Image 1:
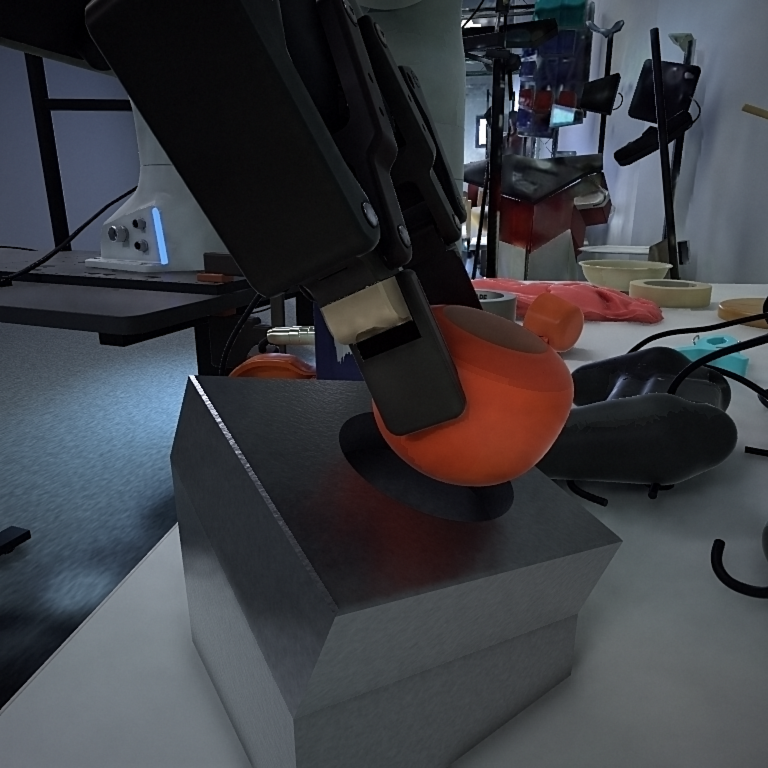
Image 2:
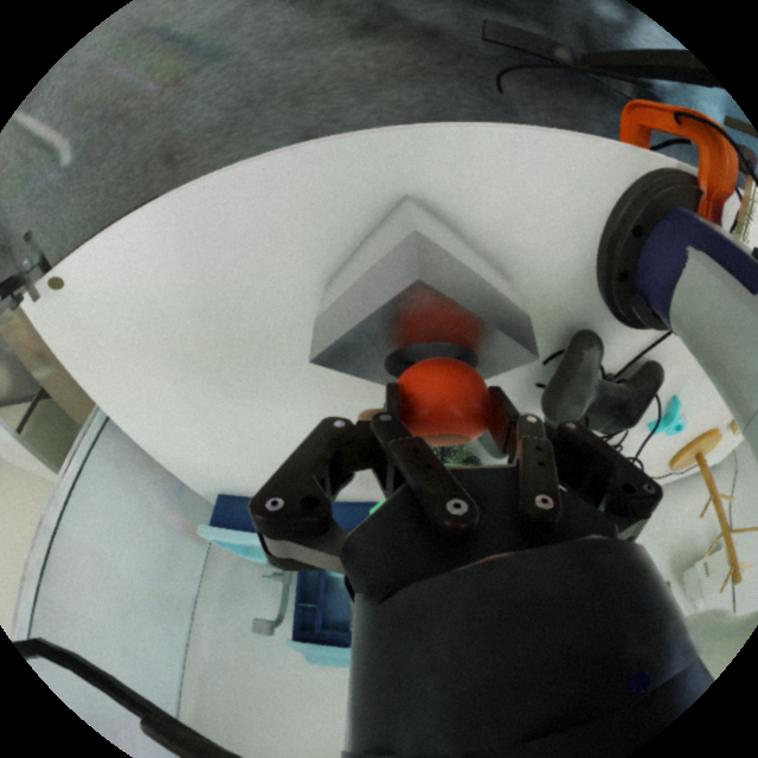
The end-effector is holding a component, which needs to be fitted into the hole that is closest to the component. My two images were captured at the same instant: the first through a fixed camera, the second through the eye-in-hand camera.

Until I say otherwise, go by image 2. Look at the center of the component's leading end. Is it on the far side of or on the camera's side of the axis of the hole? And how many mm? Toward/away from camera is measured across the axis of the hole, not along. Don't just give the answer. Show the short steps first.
Image 2: leading end at (439, 368), hole at (431, 365)
Image 1: leading end at (440, 455), hole at (427, 460)
Let g be the gap along the axis, d the offset away from image 2's camera, and s the offset to the right in image 2
s ≈ 4.7 mm
In image 2 it looks 2.2 mm out along the axis: 0.91 g + 0.42 d - 0.01 s = 2.2
In image 1 it looks 3.3 mm across the axis (right is positive): 0.99 d - 0.13 s = 3.3
Solving: g = 0.6 mm, d = 4.0 mm
=> Far side, 4.0 mm
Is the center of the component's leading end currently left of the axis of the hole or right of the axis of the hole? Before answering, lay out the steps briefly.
Leading end at (439, 368), hole at (431, 365)
Gap along the axis ≈ 0.7 mm
Pushed straight in, it lands at (439, 367)
Its miss has a component of 7.9 px right
Scale that way ≈ 1.67 px/mm
Offset = 7.9 / 1.67 = 4.7 mm
=> Right
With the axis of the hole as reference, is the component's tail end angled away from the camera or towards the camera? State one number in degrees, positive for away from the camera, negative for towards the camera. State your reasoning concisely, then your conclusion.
If it were straight, the component would be seen about 66° from end-on
It's seen about 64° from end-on
Its tail end leans 66 - 64 = 2° towards the camera, so its leading end points away from the camera
=> -2
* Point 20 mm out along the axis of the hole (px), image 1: (451, 403)
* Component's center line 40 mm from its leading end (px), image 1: (488, 339)
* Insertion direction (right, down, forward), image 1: [-0.33, 0.87, 0.38]
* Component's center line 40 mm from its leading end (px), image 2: (441, 433)
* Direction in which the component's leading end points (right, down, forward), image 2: [0.04, -0.91, 0.41]
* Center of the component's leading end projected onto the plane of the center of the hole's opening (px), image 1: (440, 457)
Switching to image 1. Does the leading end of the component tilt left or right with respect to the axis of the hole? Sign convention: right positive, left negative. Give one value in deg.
1
